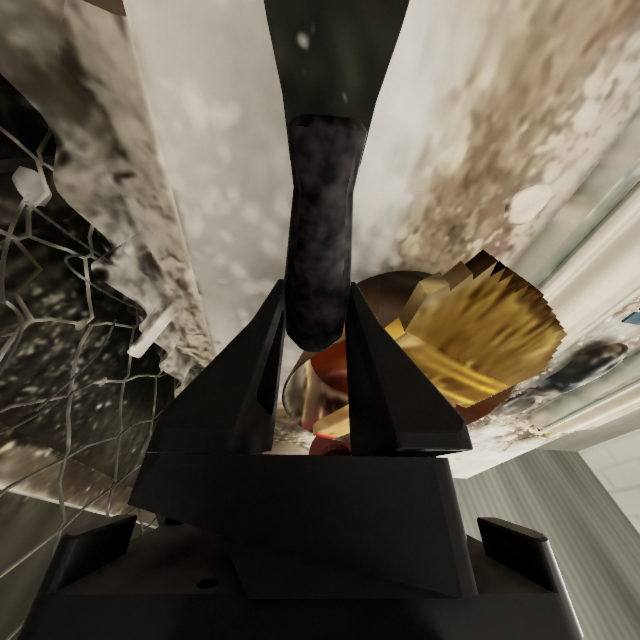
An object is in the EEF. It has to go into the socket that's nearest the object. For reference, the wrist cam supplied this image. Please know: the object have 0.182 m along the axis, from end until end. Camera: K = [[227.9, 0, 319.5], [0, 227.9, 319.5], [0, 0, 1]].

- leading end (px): (313, 345)
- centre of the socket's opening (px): (336, 454)
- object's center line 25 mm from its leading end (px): (315, 312)
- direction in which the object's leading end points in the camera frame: [-0.07, 0.77, 0.63]

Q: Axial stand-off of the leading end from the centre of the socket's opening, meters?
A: Can't tell exactly from this far: roughly 0.1660 to 0.1980 m. A closer look would settle it.
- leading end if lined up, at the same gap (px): (333, 347)

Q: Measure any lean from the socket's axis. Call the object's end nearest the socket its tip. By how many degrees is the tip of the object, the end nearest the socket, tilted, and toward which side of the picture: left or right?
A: 7.3° to the left

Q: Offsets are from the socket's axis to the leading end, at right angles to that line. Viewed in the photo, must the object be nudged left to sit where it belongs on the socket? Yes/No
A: No

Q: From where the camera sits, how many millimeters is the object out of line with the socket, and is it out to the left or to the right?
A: 11.5 mm, to the left

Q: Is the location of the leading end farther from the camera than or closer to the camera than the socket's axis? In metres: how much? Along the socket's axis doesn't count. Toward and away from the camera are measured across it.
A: 0.0026 m farther

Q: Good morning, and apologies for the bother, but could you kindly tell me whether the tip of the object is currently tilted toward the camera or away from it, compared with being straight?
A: Toward

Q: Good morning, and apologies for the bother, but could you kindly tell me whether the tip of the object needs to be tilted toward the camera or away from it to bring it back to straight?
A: Away
